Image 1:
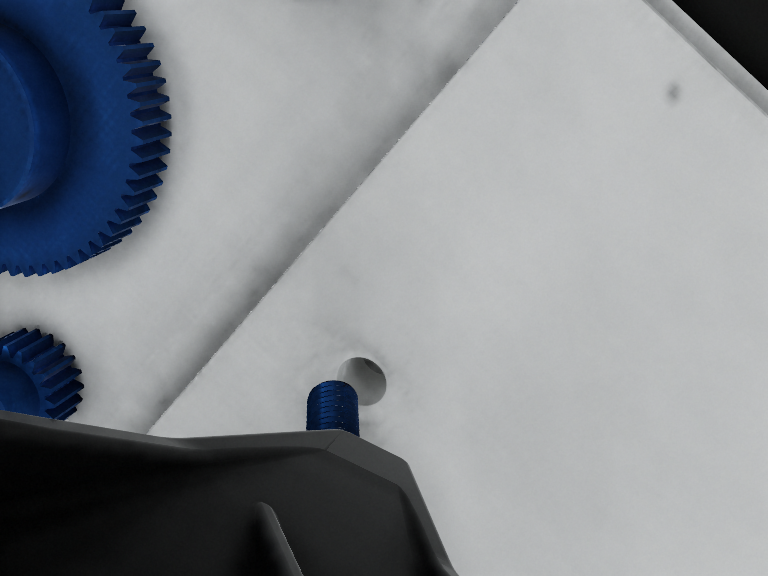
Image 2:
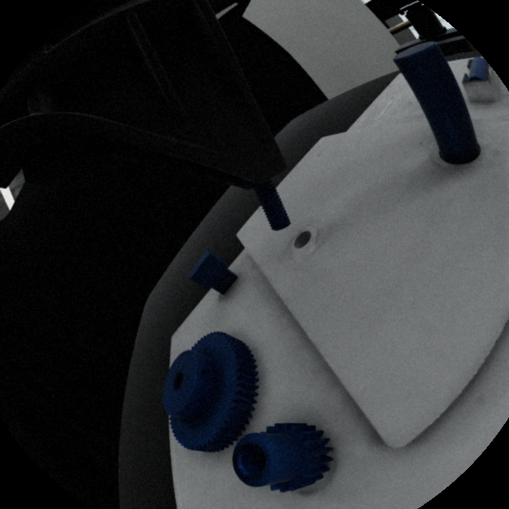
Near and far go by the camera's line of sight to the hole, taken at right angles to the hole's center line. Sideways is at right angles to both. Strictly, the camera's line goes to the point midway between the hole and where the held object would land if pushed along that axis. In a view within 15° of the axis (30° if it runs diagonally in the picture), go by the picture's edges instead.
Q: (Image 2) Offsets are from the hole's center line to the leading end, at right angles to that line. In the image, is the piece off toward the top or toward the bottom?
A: Bottom
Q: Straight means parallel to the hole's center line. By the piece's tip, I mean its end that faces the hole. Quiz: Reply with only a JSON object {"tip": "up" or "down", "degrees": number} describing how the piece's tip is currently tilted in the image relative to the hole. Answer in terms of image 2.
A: {"tip": "down", "degrees": 22}
